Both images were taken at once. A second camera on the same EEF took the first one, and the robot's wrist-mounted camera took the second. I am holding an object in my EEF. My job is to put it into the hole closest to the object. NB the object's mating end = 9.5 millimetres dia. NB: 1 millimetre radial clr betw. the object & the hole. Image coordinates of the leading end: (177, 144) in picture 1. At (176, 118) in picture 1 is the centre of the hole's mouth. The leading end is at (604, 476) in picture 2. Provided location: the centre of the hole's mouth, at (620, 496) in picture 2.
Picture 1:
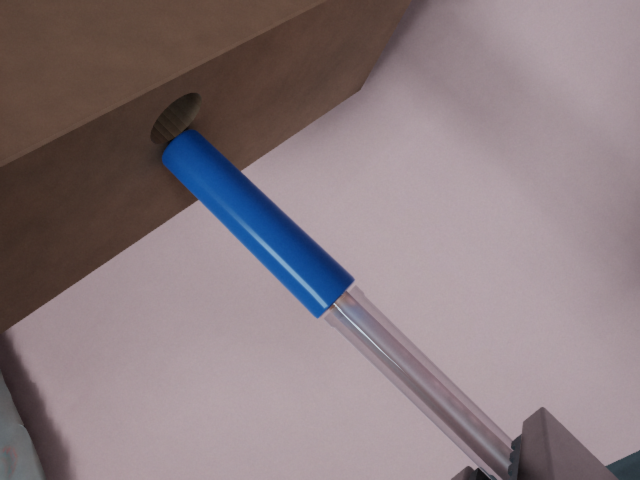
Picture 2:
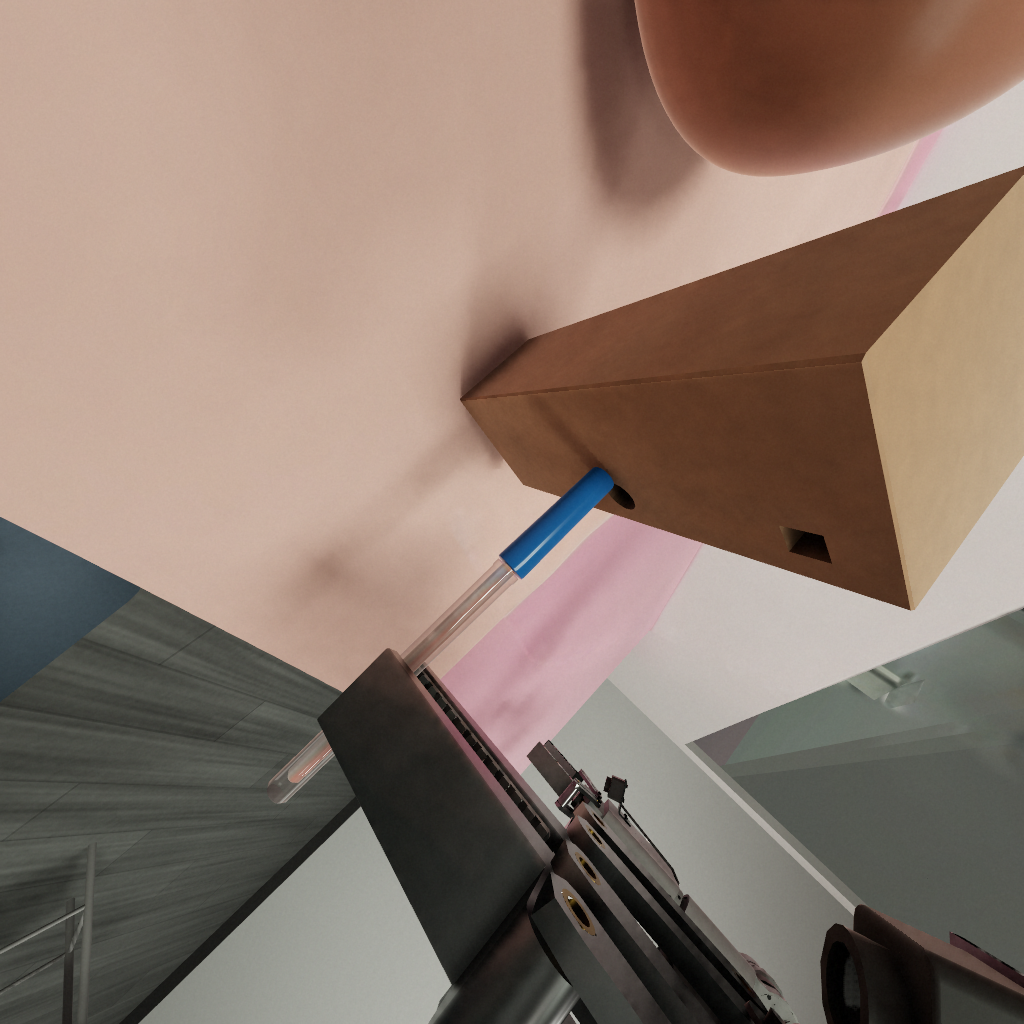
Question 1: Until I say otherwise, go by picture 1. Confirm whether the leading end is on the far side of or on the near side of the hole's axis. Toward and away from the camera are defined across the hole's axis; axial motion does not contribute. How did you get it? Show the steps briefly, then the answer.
Picture 1: leading end at (177, 144), hole at (176, 118)
Picture 2: leading end at (604, 476), hole at (620, 496)
Let g be the gap along the axis, d the offset away from picture 1's camera, and s the offset downward in picture 1
s ≈ 3.2 mm
In picture 1 it looks 3.4 mm out along the axis: 0.92 g + 0.4 d - 0.01 s = 3.4
In picture 2 it looks -7.8 mm across the axis (right is positive): -1.0 d + 0.07 s = -7.8
Solving: g = 0.2 mm, d = 8.0 mm
Answer: far side
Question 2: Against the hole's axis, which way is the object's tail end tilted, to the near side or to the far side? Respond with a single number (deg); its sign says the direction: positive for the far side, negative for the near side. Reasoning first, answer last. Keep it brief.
If it were straight, the object would be seen about 68° from end-on
It's seen about 69° from end-on
Its tail end leans 69 - 68 = 1° to the far side, so its leading end points to the near side
Answer: +1
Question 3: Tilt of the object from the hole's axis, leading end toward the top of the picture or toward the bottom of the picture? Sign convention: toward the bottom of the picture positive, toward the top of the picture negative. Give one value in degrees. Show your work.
Leading end at (177, 144)
50 mm back along its center line: (374, 335)
If it were straight, that would be at (371, 338)
The difference has a component of 3.6 px toward the top of the picture
At about 5.69 px/mm, that's 3.6 / 5.69 = 0.6 mm
Its tail end leans asin(0.6 / 50) = 1° that way, so its leading end points toward the bottom of the picture
Answer: +1
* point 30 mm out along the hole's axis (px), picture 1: (299, 240)
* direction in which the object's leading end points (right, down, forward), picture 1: [-0.72, -0.69, 0.10]
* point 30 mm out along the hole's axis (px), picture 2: (555, 563)
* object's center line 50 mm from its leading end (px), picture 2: (487, 589)
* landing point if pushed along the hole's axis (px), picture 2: (604, 475)
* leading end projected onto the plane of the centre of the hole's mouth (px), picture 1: (176, 144)
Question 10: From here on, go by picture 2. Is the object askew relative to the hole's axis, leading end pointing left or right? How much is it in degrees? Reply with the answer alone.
right, 1°
